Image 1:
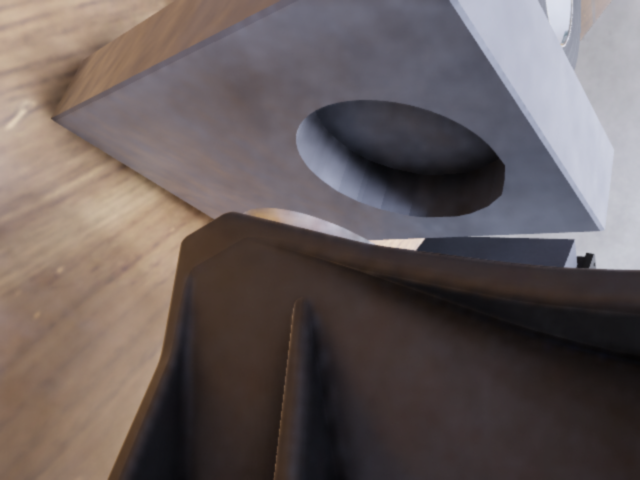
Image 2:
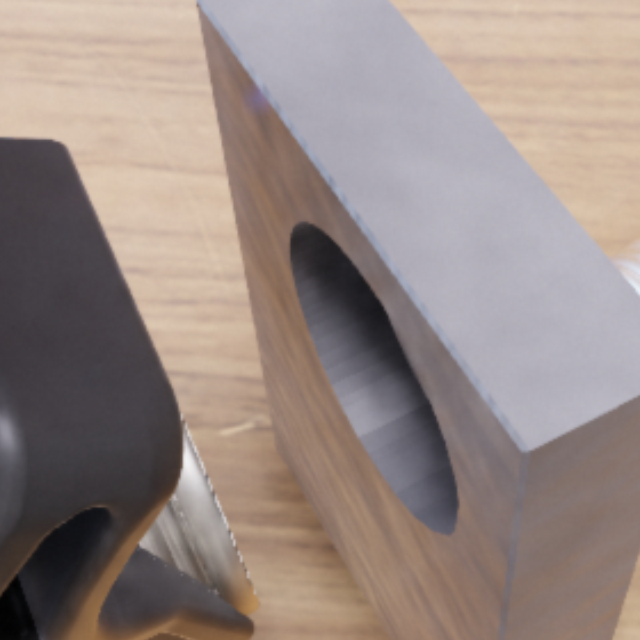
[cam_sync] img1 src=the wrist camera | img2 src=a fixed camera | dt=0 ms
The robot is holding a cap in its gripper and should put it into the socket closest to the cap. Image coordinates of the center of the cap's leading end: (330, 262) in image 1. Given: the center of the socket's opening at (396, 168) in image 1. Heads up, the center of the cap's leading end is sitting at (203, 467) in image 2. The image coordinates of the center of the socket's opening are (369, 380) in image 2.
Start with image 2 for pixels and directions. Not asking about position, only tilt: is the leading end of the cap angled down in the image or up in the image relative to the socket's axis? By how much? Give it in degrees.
Down, 2.9 degrees
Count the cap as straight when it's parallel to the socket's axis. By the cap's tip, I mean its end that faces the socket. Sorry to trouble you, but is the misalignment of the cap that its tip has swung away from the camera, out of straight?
No
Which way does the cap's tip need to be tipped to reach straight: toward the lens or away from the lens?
Away from the lens, by 6.2°.
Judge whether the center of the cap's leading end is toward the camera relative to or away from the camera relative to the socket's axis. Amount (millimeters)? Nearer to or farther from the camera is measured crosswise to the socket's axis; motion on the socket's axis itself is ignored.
Away, 8.1 mm
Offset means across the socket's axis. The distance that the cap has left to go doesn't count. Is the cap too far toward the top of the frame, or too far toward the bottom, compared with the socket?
Too far toward the bottom
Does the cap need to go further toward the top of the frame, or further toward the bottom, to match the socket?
Further toward the top
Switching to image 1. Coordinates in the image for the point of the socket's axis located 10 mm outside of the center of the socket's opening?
(385, 209)
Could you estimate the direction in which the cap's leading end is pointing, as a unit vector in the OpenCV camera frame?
[0.39, -0.85, 0.35]
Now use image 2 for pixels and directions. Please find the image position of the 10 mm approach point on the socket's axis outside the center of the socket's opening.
(300, 413)
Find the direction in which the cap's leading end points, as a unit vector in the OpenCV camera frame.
[0.92, -0.38, 0.11]
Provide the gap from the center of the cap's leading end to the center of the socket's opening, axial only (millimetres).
23.3 mm
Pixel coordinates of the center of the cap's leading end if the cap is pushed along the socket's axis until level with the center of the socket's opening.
(359, 392)
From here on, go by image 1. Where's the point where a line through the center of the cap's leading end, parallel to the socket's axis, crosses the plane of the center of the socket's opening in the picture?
(360, 164)
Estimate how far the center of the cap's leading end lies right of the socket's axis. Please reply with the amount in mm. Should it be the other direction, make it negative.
-7.7
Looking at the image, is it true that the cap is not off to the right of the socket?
Yes
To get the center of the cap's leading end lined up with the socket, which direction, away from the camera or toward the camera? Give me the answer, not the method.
Toward
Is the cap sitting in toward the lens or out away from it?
out
